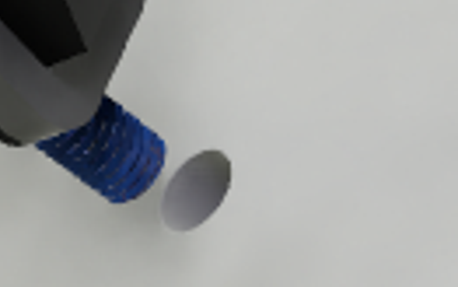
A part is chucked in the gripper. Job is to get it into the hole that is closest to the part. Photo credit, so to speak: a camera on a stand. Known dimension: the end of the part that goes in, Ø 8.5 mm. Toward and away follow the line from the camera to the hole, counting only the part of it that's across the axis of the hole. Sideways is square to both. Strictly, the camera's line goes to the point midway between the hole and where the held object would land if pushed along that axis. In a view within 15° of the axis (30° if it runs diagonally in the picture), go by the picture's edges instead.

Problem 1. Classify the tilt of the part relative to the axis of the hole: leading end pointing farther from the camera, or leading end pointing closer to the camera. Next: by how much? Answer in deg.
3° closer
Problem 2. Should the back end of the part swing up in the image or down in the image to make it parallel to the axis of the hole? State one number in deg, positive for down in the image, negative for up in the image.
+1
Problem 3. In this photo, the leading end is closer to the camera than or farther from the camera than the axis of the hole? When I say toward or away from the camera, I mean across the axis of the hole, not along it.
Farther
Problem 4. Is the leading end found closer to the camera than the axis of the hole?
No
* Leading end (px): (137, 170)
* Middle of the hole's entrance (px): (194, 190)
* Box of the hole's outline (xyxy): [159, 150, 230, 231]
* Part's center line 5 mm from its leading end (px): (102, 145)
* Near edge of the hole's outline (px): (217, 206)
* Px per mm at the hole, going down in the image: 10.2
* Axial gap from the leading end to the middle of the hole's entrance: 4.3 mm
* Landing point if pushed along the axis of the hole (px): (165, 190)
